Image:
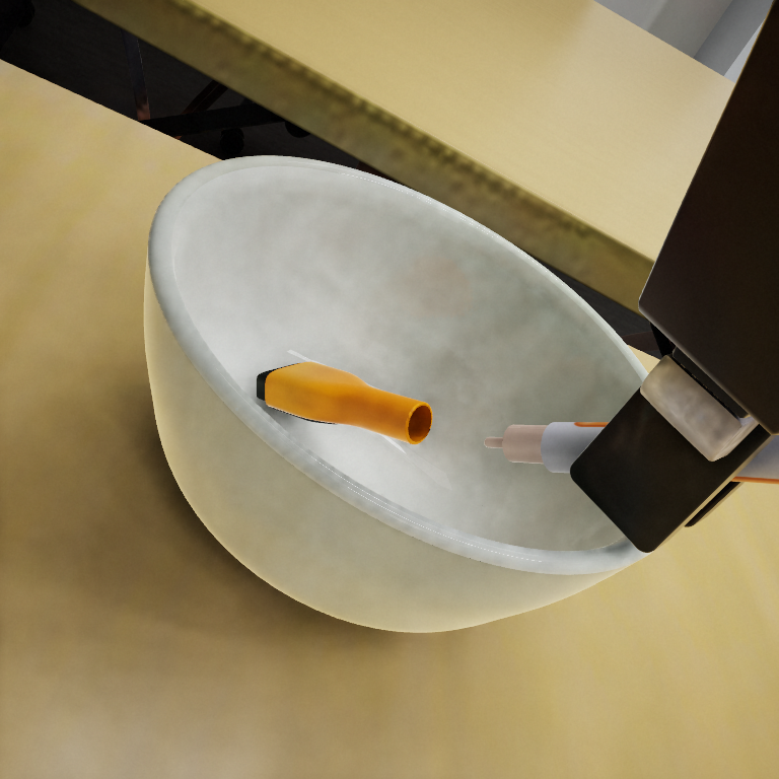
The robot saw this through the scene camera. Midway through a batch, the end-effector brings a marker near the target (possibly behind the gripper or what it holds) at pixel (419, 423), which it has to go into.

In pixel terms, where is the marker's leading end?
(485, 442)

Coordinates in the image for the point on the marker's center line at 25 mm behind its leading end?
(586, 445)

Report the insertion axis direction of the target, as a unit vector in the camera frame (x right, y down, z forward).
[-0.76, -0.22, 0.61]

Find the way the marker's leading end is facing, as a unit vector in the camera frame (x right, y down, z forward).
[-0.74, 0.01, 0.67]

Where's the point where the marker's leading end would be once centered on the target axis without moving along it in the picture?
(491, 445)

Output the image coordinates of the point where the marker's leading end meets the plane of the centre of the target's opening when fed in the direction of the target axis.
(413, 420)

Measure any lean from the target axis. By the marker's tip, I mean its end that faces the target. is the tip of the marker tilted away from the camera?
yes

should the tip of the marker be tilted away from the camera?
no

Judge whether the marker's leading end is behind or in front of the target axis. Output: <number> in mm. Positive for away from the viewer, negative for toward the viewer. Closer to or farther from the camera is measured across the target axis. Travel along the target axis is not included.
-3

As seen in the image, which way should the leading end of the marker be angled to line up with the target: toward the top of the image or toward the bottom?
top

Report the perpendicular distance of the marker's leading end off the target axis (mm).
3
